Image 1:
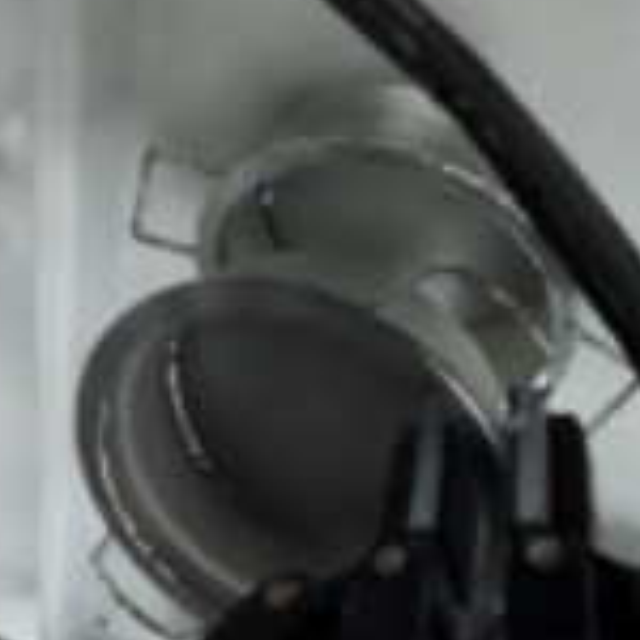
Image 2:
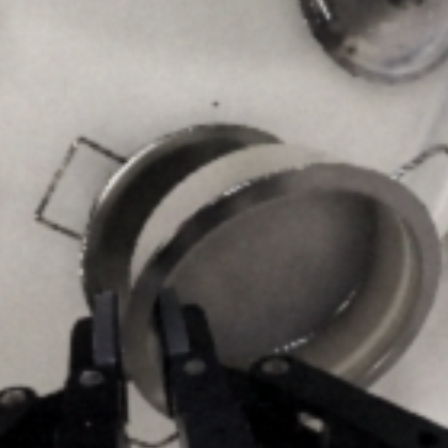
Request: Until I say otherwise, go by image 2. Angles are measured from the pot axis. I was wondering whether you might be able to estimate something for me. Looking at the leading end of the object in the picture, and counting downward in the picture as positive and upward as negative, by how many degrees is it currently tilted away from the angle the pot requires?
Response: -17°
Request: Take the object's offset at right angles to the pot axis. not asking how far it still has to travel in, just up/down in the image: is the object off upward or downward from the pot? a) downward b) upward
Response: b
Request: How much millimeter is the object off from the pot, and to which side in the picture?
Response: 4.8 mm to the right
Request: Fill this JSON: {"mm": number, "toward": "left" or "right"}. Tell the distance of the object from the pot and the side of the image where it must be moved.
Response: {"mm": 4.8, "toward": "left"}
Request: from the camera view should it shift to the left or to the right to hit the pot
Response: to the left
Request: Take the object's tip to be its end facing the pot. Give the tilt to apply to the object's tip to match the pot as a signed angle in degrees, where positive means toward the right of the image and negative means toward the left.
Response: -2°
